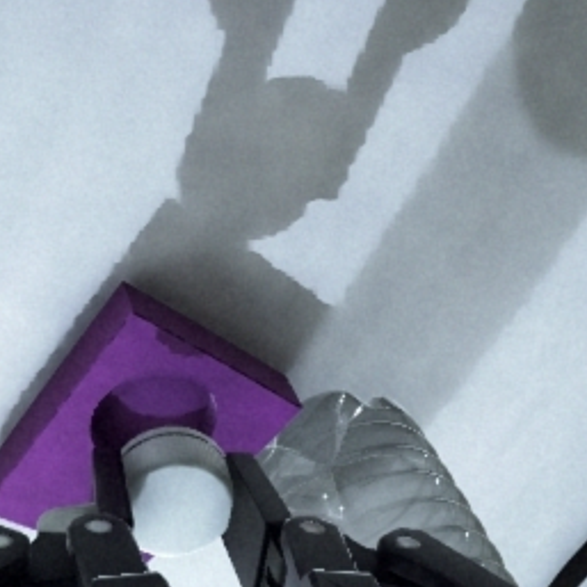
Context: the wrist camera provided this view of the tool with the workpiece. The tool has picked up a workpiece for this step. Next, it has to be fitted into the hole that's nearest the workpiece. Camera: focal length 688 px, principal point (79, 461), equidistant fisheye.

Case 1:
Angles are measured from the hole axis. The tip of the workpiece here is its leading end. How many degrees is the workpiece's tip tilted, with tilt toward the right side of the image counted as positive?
3°
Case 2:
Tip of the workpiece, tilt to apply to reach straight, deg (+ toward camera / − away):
11°
